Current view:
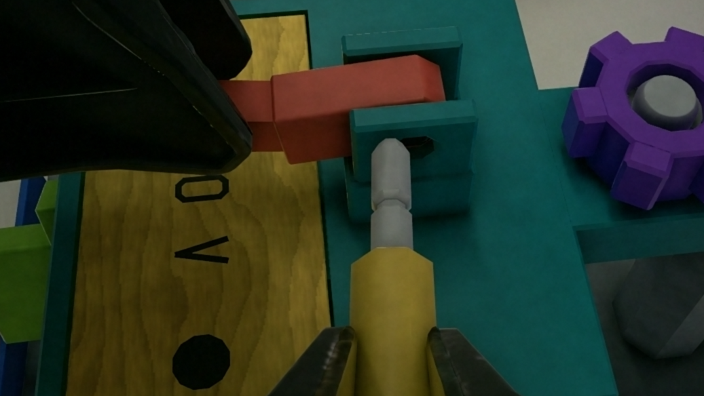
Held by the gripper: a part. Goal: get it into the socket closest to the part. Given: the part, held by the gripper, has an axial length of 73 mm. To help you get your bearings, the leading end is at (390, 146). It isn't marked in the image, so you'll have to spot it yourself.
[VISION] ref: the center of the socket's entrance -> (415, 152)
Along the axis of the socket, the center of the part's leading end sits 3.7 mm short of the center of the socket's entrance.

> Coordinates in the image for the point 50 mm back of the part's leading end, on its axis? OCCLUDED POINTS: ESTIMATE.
(393, 343)
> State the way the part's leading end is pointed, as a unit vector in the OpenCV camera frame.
[-0.03, -0.72, 0.69]
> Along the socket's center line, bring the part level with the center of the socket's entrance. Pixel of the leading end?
(388, 132)
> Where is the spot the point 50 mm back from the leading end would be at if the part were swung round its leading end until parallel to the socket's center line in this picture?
(417, 369)
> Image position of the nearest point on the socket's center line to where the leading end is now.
(416, 166)
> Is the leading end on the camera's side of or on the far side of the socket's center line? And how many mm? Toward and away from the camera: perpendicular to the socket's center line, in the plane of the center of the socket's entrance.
camera's side, 9.2 mm
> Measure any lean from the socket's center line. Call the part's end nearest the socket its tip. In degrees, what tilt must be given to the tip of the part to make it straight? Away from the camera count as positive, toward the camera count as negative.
-13°
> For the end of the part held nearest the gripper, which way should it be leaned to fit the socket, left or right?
right
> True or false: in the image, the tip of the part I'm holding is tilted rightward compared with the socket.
True
